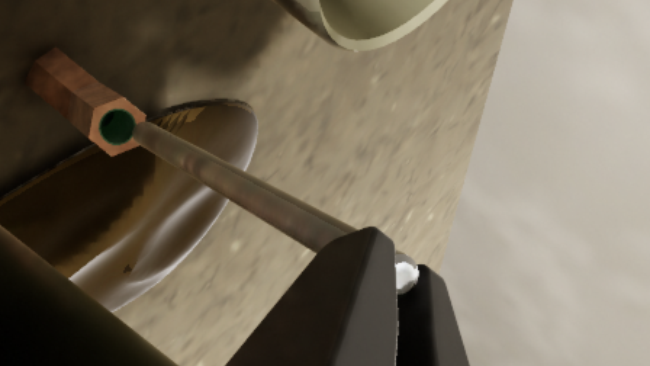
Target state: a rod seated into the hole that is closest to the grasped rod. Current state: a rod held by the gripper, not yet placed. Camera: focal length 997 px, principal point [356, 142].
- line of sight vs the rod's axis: 16 deg
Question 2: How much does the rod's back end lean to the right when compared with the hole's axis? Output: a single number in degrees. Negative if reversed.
1
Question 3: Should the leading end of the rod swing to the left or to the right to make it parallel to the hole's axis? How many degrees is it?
1 deg right
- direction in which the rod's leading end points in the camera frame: [-0.44, -0.15, 0.89]
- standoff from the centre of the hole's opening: 13.2 mm
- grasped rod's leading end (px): [143, 132]
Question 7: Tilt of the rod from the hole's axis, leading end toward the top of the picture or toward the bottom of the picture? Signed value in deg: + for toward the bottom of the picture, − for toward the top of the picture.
1
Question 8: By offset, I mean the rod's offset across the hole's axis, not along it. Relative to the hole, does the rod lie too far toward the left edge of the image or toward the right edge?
It lies too far toward the right edge.
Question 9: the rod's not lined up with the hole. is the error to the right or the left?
to the right
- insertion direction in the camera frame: [-0.43, -0.17, 0.89]
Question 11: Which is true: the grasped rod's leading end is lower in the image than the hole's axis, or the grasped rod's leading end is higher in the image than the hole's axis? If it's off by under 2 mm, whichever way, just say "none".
none
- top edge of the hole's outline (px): [116, 110]
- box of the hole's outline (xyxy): [100, 110, 134, 143]
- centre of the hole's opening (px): [117, 126]
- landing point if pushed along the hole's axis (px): [131, 124]
